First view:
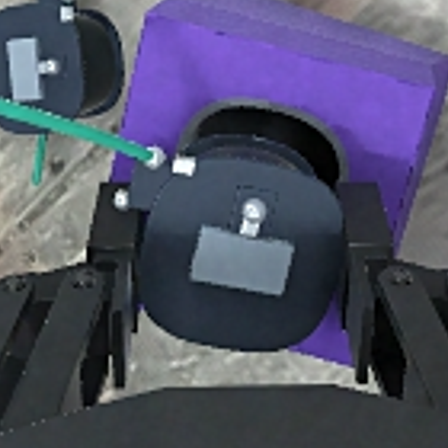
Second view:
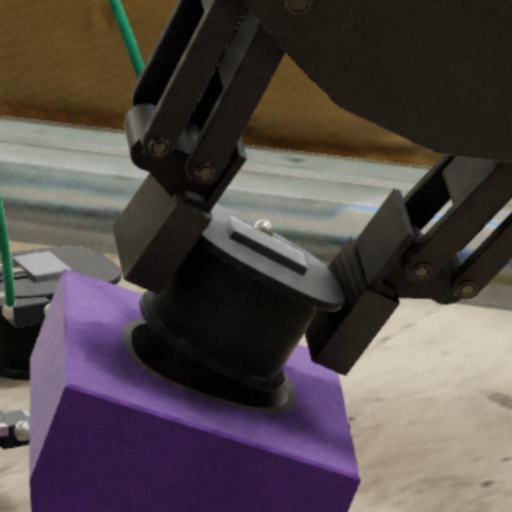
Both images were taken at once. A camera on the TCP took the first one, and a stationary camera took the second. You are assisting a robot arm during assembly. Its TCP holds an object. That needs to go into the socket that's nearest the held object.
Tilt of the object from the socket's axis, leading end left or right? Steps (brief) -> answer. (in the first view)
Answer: Leading end at (238, 211)
50 mm back along its center line: (247, 342)
If it were straight, that would be at (189, 344)
The difference has a component of 54.5 px right
At about 6.96 px/mm, that's 54.5 / 6.96 = 7.8 mm
Its rear end leans asin(7.8 / 50) = 9° that way, so its leading end points left
Answer: left

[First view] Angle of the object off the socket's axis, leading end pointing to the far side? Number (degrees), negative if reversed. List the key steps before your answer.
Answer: Leading end at (238, 211)
50 mm back along its center line: (247, 342)
If it were straight, that would be at (189, 344)
The difference has a component of 19.9 px to the near side
At about 6.29 px/mm, that's 19.9 / 6.29 = 3.2 mm
Its rear end leans asin(3.2 / 50) = 4° that way, so its leading end points to the far side
Answer: 4

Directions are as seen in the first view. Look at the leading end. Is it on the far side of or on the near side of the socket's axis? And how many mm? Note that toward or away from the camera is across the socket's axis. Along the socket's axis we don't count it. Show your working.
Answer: The first view: leading end at (238, 211), socket at (257, 185)
The second view: leading end at (209, 344), socket at (209, 365)
Let g be the gap along the axis, d the offset away from the first view's camera, and s the offset to the right in the first view
s ≈ -1.8 mm
In the first view it looks 6.0 mm out along the axis: 0.37 g + 0.93 d + 0.01 s = 6.0
In the second view it looks 3.7 mm out along the axis: 0.94 g - 0.33 d + 0.03 s = 3.7
Solving: g = 5.5 mm, d = 4.3 mm
Answer: 4.3 mm to the far side

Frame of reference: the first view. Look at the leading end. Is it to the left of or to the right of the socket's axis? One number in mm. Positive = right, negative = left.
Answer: -1.8

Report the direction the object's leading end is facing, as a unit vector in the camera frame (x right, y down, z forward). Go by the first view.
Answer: [-0.08, -0.19, 0.98]

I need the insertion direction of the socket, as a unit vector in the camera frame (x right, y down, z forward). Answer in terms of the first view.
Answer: [0.09, -0.20, 0.98]

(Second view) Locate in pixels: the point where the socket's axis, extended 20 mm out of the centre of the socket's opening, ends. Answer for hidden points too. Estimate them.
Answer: (245, 273)

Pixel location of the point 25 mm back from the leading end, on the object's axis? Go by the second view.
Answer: (273, 234)

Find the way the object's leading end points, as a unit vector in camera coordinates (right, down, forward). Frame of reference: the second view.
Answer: [-0.50, 0.84, 0.22]

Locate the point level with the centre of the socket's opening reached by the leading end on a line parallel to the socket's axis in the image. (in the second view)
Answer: (199, 369)

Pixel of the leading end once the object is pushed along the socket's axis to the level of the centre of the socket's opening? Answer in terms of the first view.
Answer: (242, 201)
